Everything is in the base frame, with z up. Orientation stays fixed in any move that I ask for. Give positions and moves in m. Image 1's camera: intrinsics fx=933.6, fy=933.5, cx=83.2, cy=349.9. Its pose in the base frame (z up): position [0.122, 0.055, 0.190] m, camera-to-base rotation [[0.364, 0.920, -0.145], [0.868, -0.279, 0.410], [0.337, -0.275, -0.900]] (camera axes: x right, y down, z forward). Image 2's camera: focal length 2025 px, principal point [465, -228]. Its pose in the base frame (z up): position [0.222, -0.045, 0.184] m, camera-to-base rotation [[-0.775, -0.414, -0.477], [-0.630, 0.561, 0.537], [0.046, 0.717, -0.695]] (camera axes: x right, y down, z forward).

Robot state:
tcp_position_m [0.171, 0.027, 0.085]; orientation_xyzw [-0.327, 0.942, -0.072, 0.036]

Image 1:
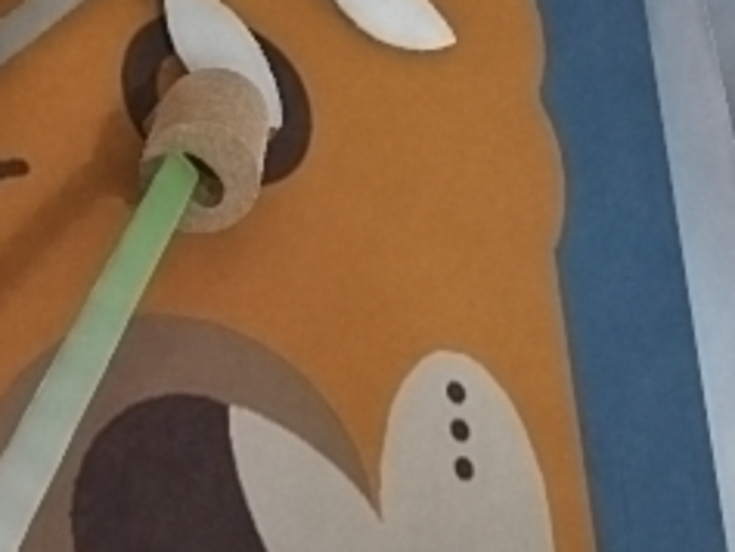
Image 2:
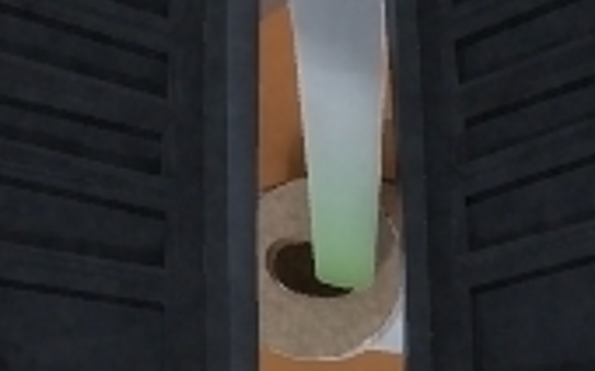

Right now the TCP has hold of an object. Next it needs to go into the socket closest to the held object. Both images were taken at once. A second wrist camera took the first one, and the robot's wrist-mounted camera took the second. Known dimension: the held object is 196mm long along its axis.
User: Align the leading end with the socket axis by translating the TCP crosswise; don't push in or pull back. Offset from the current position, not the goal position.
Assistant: [0.004, 0.002, -0.002]

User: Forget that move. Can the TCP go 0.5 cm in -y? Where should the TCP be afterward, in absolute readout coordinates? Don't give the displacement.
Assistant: [0.171, 0.022, 0.085]

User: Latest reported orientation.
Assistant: [-0.327, 0.942, -0.072, 0.036]
